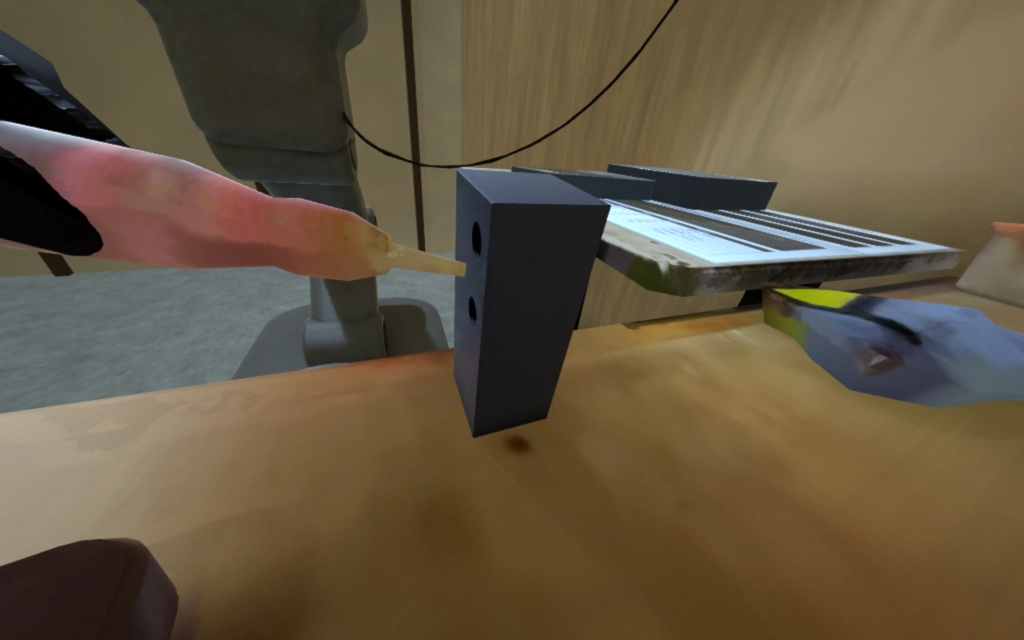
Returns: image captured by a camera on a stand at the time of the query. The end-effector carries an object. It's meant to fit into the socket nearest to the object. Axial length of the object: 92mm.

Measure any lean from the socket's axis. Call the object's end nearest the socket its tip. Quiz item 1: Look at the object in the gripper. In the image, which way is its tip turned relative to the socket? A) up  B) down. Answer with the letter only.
B

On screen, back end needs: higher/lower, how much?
Lower, 12°

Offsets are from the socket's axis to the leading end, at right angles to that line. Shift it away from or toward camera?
Toward

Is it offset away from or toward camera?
Away

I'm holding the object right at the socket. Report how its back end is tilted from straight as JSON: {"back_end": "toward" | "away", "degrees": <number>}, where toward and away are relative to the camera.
{"back_end": "away", "degrees": 10}

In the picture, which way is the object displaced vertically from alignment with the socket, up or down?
Down
